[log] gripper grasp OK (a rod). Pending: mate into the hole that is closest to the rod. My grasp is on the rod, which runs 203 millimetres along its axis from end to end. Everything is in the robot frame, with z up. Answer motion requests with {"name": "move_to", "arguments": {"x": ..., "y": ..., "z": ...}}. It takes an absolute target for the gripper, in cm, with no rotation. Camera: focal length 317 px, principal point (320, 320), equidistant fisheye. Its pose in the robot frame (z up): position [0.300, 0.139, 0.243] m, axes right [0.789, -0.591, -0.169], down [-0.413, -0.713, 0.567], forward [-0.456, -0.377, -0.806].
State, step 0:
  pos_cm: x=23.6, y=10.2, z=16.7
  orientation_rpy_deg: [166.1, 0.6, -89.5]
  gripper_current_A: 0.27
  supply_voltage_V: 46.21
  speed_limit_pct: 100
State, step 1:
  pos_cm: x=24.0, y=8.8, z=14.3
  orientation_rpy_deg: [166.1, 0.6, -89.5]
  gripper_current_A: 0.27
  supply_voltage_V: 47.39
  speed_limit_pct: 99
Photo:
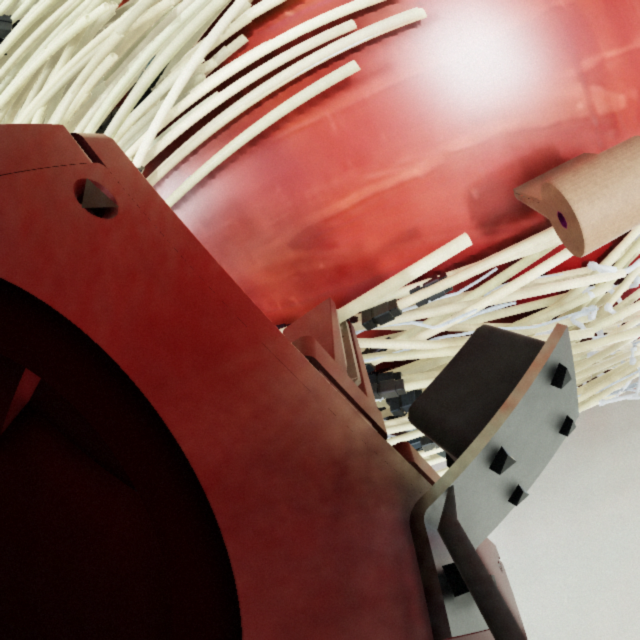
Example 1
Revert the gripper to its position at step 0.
{"name": "move_to", "arguments": {"x": 23.6, "y": 10.2, "z": 16.7}}
